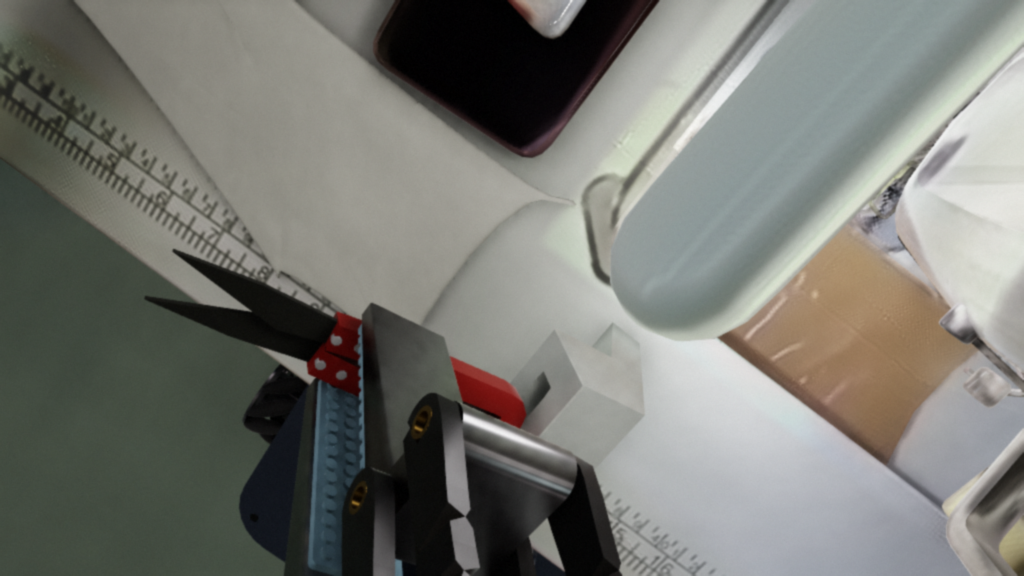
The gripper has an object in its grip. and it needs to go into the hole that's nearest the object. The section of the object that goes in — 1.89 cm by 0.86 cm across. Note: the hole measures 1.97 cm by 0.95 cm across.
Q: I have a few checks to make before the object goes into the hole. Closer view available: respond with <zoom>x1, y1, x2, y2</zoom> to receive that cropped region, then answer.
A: <zoom>400, 360, 580, 540</zoom>
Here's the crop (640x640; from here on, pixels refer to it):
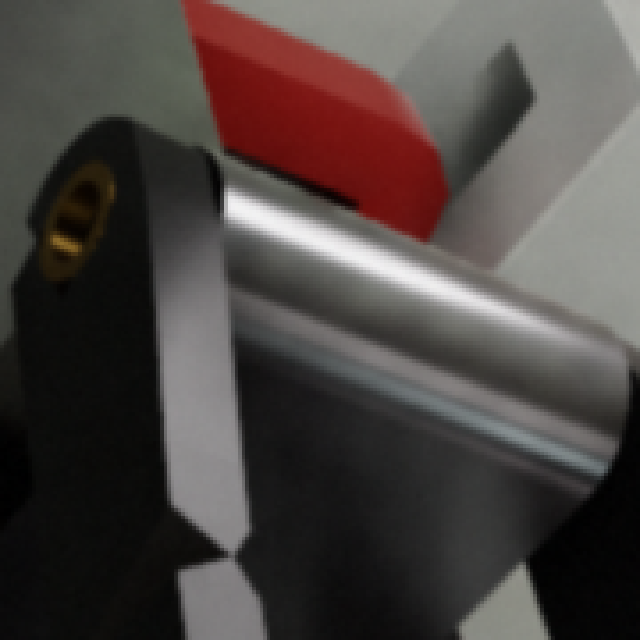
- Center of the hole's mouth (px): (455, 148)
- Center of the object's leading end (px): (412, 216)
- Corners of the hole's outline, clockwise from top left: (509, 35), (538, 103), (402, 262), (378, 191)
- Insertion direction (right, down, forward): [0.78, 0.42, 0.47]
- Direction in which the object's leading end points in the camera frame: [0.77, 0.40, 0.50]
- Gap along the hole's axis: 1.3 mm
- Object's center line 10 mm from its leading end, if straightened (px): (321, 177)
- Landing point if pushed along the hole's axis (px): (423, 221)

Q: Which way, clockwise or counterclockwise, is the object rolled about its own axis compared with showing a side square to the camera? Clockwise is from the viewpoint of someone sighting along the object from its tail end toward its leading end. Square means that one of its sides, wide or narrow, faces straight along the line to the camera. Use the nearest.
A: Clockwise

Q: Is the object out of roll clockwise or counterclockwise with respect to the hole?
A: Counterclockwise

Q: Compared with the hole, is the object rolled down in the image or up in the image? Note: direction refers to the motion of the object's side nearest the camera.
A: Up

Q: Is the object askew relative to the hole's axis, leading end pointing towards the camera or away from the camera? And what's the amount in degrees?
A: 2° away
